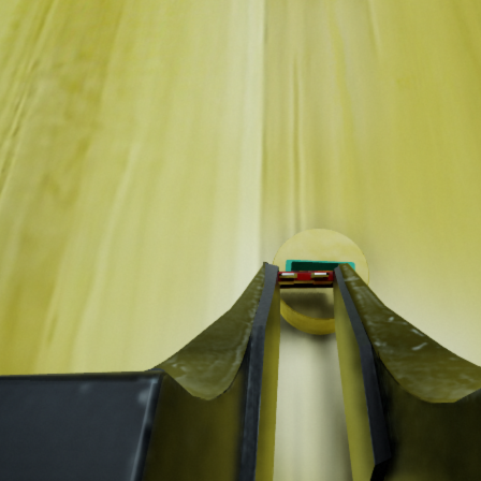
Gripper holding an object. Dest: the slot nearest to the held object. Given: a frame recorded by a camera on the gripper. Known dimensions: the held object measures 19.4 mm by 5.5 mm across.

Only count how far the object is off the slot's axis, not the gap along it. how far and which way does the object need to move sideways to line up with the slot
5 mm right

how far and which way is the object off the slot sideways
5 mm left

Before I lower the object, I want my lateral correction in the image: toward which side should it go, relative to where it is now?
The right.

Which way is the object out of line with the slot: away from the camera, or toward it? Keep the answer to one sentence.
It is out of line toward the camera.

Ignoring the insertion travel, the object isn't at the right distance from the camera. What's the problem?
It's too close to the camera.

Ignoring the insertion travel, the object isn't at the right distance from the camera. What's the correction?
Move it farther from the camera.

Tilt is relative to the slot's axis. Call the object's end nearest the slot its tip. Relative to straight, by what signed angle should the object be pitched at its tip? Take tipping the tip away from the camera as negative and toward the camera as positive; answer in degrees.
+16°

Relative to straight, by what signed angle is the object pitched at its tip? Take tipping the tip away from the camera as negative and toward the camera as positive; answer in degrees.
-16°

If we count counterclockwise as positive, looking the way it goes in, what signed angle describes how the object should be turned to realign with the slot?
-4°

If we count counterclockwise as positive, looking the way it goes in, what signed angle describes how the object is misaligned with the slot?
4°
